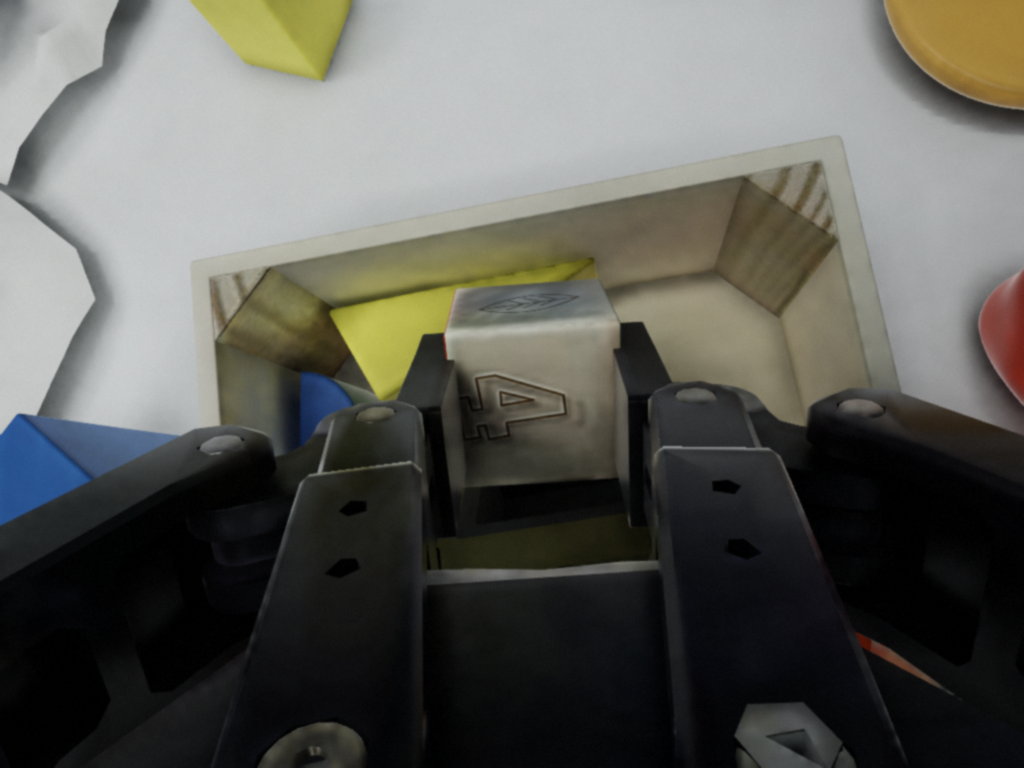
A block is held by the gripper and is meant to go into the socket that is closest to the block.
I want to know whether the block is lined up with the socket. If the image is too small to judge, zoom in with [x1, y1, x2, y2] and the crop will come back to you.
[370, 310, 740, 680]
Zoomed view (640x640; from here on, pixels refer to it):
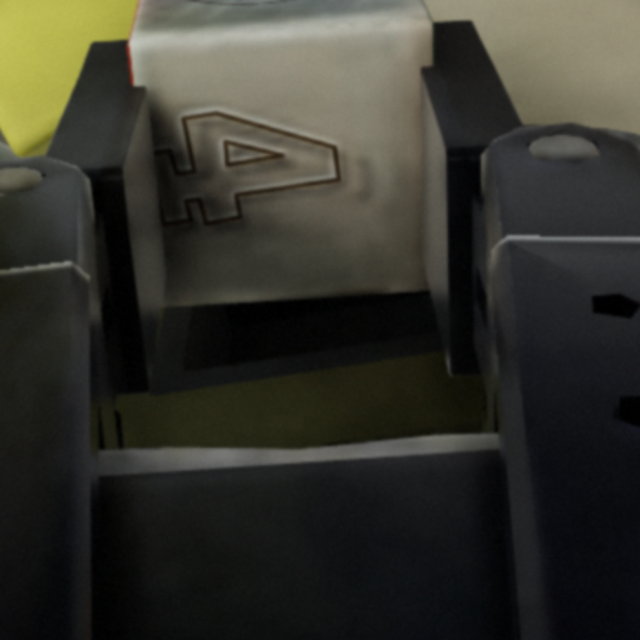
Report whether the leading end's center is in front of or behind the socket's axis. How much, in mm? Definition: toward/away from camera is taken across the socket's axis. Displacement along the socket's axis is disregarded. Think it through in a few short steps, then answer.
Leading end at [290, 237], socket at [327, 270]
Gap along the axis ≈ 6.6 mm
Pushed straight in, it lands at [301, 286]
Its miss has a component of 9.7 px toward the viewer
Scale that way ≈ 4.28 px/mm
Offset = 9.7 / 4.28 = 2.3 mm
Answer: In front, 2.3 mm
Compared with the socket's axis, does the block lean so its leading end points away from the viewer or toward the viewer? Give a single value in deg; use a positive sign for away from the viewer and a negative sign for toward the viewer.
-1
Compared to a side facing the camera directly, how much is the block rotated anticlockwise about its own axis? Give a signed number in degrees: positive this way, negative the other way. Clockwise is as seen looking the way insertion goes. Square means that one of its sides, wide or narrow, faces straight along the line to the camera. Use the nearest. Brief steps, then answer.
Across its leading end, its midline runs from [162, 246] to [418, 229]
Square to the camera, that would run from [162, 245] to [418, 230]
So it's rolled about 1° anticlockwise
Answer: 1
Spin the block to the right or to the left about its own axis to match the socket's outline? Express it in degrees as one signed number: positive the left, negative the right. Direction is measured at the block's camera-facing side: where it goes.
4
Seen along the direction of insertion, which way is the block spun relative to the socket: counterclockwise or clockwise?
It's spun counterclockwise.
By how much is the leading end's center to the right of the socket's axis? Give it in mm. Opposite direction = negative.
-3.3
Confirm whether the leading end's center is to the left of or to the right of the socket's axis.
Left
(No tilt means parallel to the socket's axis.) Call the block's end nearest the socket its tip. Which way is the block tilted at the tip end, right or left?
Left
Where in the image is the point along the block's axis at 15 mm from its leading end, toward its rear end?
[282, 116]
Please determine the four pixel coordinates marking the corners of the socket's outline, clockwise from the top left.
[205, 228], [450, 184], [480, 325], [180, 373]
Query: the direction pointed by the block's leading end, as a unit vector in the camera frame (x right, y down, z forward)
[0.07, 0.93, 0.37]
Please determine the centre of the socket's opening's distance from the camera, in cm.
15.0 cm
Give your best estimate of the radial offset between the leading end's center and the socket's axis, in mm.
4.0 mm
